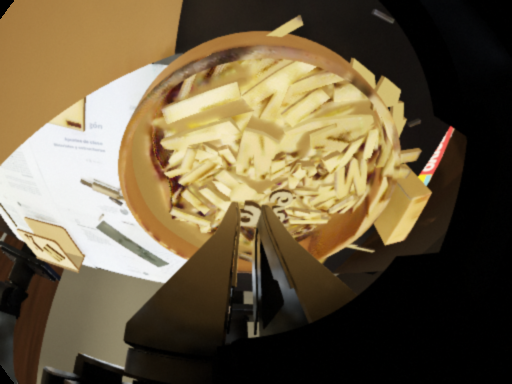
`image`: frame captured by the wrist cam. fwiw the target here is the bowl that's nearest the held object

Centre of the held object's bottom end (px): (248, 212)
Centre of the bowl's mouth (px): (264, 210)
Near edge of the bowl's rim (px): (259, 58)
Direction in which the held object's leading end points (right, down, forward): [-0.02, -0.69, 0.72]
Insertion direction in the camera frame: [-0.05, -0.68, 0.73]
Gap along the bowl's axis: 1.0 mm
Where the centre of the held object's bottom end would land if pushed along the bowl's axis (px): (248, 211)
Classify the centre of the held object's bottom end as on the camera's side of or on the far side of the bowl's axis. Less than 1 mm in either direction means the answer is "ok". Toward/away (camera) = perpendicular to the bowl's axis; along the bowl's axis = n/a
ok
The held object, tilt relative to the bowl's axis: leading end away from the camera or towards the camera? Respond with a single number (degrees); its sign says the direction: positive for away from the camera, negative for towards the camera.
0
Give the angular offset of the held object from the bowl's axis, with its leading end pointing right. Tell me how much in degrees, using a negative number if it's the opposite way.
1
